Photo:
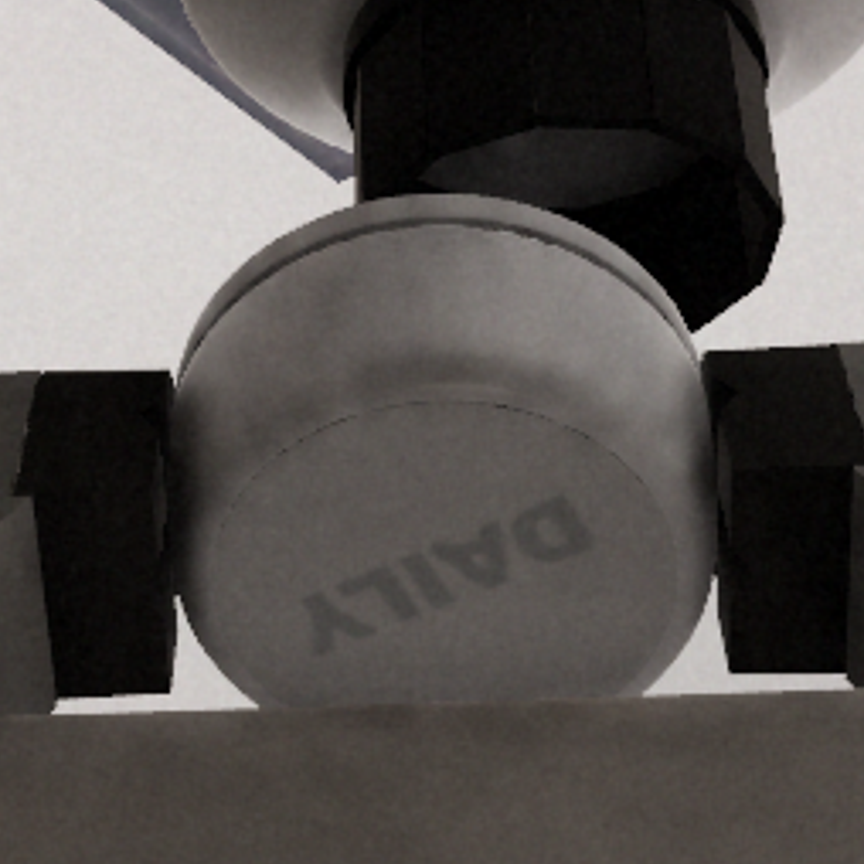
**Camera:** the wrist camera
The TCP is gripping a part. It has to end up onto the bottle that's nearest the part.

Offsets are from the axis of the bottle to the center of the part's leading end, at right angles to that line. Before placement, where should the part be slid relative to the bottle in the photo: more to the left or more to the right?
It should be slid more to the right.

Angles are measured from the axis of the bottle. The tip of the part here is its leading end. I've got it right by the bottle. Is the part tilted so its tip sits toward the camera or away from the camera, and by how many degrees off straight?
Tip away from the camera, 19°
